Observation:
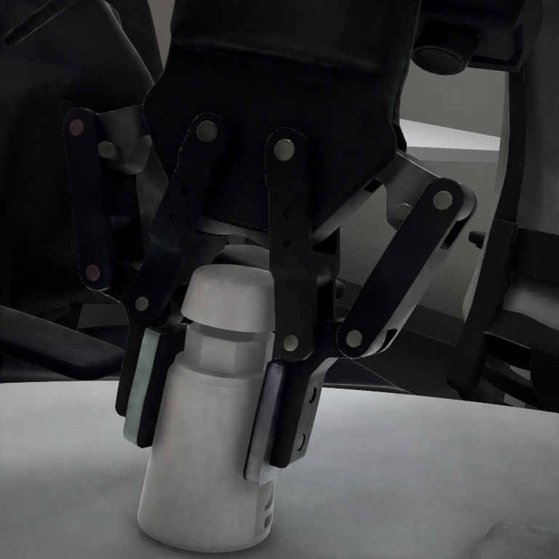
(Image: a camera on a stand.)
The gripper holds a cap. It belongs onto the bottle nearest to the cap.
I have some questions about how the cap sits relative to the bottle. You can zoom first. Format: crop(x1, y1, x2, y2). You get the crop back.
crop(150, 240, 320, 410)
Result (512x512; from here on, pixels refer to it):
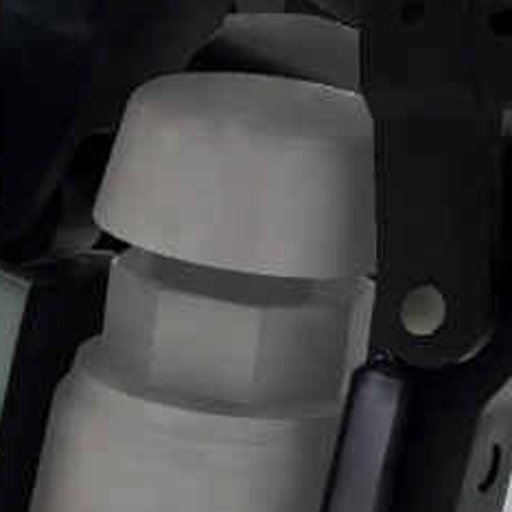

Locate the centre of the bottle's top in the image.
(245, 271)

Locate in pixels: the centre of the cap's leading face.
(251, 232)

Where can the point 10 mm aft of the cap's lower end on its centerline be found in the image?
(265, 140)

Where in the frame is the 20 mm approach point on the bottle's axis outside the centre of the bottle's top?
(268, 86)

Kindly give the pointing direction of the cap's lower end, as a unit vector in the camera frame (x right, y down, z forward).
[-0.16, 0.97, 0.20]

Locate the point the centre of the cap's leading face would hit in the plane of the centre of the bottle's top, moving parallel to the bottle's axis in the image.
(245, 277)

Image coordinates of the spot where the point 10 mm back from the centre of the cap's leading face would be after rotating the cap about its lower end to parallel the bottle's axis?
(263, 140)

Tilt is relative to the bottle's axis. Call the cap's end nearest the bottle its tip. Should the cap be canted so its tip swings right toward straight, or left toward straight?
Right

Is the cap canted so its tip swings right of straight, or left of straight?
Left

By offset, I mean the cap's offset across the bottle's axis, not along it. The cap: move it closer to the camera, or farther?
Farther
